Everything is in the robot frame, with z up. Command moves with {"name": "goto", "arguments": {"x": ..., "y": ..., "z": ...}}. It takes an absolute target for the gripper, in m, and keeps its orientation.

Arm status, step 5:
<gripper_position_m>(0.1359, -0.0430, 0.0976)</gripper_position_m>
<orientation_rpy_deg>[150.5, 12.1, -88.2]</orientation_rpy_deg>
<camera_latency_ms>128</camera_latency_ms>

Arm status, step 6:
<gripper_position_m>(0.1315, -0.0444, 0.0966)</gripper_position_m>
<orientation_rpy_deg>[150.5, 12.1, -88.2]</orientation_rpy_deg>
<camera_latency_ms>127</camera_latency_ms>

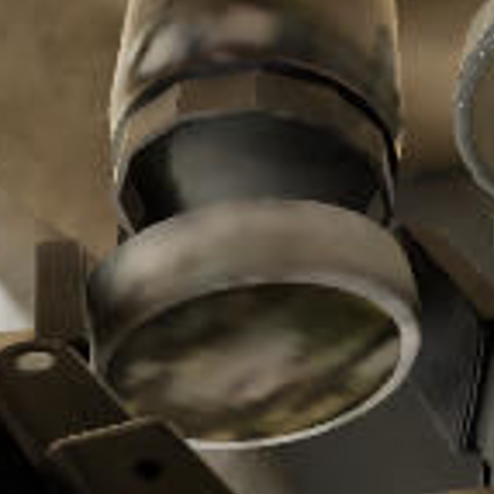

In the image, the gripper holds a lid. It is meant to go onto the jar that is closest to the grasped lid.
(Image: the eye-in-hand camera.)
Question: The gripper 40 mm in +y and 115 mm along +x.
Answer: {"name": "goto", "arguments": {"x": 0.2465, "y": -0.0044, "z": 0.0966}}
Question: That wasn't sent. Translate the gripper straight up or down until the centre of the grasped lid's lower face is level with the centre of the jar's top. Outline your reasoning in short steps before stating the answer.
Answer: Now at (0.1315, -0.0444, 0.0966)
Move by (0.0000, 0.0000, -0.0194)
x: 0.1315 + 0.0000 = 0.1315
y: -0.0444 + 0.0000 = -0.0444
z: 0.0966 - 0.0194 = 0.0772
So: {"name": "goto", "arguments": {"x": 0.1315, "y": -0.0444, "z": 0.0772}}
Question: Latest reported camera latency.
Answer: 127 ms
